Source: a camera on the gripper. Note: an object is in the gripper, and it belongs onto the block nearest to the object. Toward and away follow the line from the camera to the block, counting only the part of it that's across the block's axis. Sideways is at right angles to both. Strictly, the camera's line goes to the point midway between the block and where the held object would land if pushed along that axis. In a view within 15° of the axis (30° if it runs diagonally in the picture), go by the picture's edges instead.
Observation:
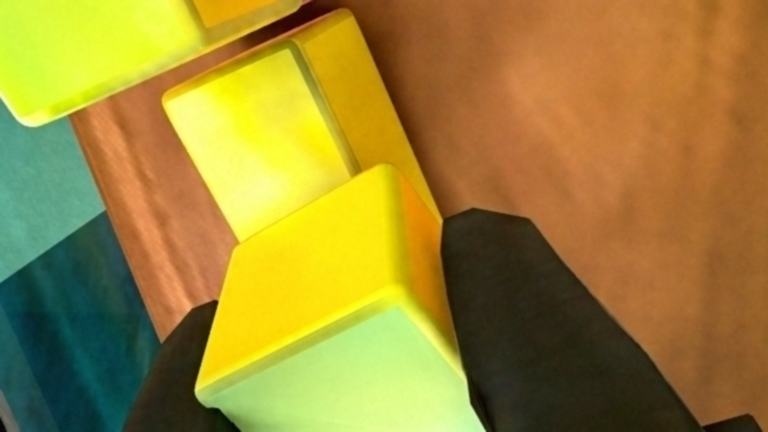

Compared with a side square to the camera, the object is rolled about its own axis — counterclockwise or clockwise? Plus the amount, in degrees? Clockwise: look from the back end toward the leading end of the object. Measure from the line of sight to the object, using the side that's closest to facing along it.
33° counterclockwise
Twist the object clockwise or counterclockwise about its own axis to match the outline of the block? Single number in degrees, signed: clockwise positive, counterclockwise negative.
+7
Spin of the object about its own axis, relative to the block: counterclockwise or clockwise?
counterclockwise
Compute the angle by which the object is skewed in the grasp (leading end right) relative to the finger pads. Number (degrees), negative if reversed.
0
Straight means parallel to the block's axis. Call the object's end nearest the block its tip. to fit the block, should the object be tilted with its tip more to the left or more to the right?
right
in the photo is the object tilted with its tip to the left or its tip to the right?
left
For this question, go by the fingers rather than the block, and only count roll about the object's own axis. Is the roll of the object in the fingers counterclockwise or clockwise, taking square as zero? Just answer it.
counterclockwise
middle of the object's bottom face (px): (361, 265)
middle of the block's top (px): (303, 230)
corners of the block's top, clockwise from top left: (151, 97), (292, 32), (443, 352), (312, 375)
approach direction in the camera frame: [0.26, -0.46, 0.85]
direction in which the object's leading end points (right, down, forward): [-0.03, -0.56, 0.83]
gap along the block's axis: 8.2 mm
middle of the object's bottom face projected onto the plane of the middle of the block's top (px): (375, 240)
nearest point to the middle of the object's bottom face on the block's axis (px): (285, 254)
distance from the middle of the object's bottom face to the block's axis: 13.0 mm
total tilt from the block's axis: 18°
